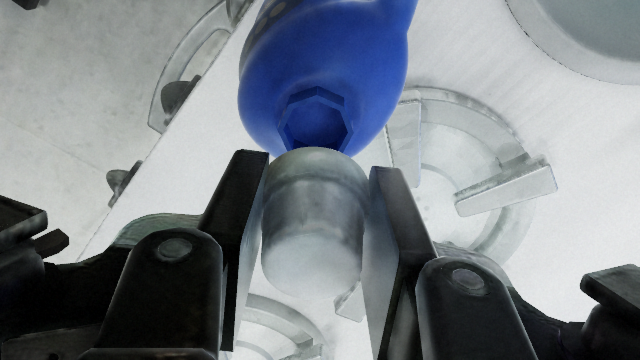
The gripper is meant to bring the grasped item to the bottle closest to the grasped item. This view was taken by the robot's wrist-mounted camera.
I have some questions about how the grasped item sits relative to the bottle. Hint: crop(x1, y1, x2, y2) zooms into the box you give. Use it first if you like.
crop(220, 40, 490, 310)
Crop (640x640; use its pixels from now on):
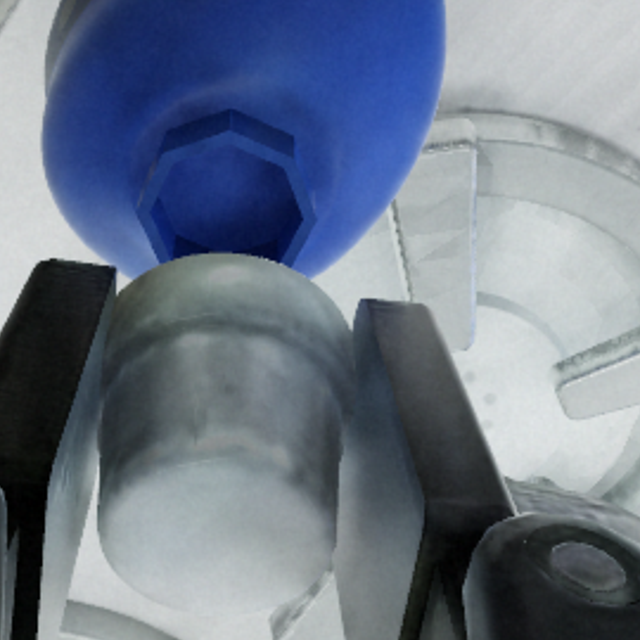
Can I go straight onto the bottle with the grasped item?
No. Tilt the grasped item's tail end 5° nearer to the camera, pivoting on its leading end. Move the grasped item 1 mm to the left and 4 mm nearer to the camera. Then guide it straight on.
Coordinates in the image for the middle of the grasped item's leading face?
[224, 358]
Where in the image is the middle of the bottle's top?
[226, 216]
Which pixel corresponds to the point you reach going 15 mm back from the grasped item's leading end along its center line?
[220, 467]
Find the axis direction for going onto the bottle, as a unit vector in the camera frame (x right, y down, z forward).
[0.02, -0.52, 0.85]
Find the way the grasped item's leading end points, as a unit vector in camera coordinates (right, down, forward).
[0.01, -0.59, 0.81]
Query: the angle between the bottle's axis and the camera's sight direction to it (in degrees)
26
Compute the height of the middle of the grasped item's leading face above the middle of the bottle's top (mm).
23
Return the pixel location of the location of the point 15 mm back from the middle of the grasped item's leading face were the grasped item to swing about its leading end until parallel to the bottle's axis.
[218, 456]
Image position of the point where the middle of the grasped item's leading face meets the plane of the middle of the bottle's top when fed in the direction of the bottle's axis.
[231, 247]
